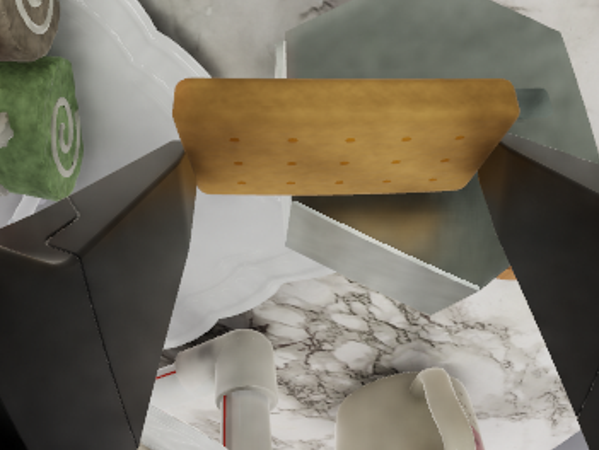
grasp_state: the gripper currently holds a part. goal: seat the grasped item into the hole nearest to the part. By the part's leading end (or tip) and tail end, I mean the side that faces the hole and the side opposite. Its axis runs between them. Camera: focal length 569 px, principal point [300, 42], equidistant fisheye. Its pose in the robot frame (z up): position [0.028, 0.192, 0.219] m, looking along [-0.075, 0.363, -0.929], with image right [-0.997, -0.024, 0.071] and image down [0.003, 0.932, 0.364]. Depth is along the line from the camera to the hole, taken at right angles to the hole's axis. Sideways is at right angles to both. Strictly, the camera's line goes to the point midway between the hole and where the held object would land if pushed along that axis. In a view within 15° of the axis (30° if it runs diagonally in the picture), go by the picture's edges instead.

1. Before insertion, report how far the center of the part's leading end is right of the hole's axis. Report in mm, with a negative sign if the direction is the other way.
-16.3
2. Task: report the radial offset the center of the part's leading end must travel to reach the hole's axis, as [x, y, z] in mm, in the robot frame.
[-32.0, -12.2, -18.0]
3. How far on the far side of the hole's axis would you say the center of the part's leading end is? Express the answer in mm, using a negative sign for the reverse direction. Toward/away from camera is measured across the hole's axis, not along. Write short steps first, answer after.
Leading end at [334, 180], hole at [449, 106]
Gap along the axis ≈ 8.0 mm
Pushed straight in, it lands at [330, 193]
Its miss has a component of 130.7 px closer to the camera
Scale that way ≈ 3.72 px/mm
Offset = 130.7 / 3.72 = 35.1 mm
Answer: -35.1
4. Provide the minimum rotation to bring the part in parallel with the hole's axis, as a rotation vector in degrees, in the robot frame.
[-1, 0, 0]
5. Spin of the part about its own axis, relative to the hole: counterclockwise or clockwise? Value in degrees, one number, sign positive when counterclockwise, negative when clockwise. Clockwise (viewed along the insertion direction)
-1
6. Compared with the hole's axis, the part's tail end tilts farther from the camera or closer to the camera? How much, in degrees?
1 deg farther
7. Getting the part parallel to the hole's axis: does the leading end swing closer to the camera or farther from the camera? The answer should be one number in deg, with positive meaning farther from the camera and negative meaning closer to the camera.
1
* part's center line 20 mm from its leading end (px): [346, 140]
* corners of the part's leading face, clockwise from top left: [202, 164], [457, 161], [462, 192], [200, 196]
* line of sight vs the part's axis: 23 deg
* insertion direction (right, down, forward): [-0.06, 0.57, 0.82]
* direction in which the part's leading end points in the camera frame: [-0.06, 0.58, 0.81]
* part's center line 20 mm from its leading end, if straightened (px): [346, 142]
